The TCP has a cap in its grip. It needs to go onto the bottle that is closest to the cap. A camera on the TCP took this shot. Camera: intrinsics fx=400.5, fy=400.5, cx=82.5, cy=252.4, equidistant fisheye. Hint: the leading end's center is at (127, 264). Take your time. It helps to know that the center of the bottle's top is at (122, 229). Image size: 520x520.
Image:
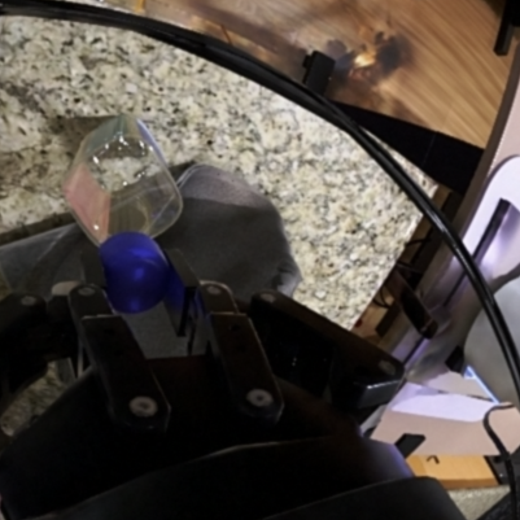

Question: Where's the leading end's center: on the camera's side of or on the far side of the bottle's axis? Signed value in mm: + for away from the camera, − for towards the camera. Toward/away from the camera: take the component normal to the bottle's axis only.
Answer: +8.3
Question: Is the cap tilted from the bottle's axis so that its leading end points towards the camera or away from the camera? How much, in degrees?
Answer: away, 2 degrees
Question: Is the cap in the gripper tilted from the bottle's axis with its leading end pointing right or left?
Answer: left
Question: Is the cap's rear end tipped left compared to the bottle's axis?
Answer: no
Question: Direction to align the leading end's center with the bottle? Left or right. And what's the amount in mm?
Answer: left, 2.6 mm
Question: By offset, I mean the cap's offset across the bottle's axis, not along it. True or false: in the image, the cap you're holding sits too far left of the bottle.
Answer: False
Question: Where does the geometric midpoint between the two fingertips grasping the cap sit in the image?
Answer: (129, 269)
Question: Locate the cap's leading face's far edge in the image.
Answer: (127, 294)
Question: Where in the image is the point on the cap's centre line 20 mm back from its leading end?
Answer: (136, 286)
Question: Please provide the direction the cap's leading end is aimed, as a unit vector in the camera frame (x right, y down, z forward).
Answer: [-0.07, -0.42, 0.91]
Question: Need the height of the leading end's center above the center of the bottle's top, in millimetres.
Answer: 18.9 mm
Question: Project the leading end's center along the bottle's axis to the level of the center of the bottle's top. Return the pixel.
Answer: (127, 245)
